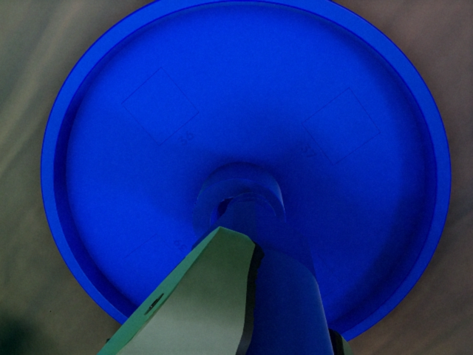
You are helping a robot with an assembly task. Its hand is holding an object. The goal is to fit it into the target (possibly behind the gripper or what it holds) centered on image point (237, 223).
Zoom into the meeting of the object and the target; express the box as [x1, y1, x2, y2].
[130, 65, 420, 355]
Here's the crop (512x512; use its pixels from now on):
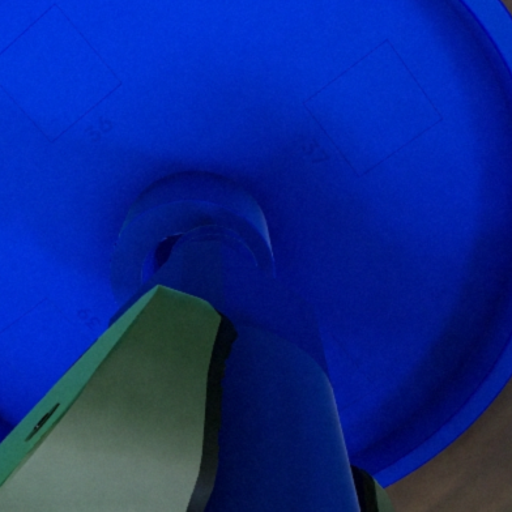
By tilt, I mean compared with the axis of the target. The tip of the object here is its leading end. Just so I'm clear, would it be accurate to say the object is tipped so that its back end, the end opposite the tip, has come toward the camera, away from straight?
No
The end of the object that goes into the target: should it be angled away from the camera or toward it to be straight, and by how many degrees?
Away from the camera, 11°
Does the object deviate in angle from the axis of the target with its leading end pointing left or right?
Left
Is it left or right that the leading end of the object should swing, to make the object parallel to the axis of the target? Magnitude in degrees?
Right, 2°
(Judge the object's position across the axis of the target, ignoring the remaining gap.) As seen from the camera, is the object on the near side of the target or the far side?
near
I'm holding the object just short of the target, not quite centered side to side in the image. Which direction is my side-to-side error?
Rightward.
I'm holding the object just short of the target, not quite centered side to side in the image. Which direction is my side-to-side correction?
Leftward.
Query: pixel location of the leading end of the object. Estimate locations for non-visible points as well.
(212, 251)
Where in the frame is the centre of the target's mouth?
(190, 279)
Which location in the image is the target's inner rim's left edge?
(140, 275)
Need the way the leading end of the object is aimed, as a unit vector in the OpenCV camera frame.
[0.03, -0.51, 0.86]
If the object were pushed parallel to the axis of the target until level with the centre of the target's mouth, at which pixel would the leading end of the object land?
(212, 243)
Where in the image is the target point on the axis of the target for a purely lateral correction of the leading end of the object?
(189, 288)
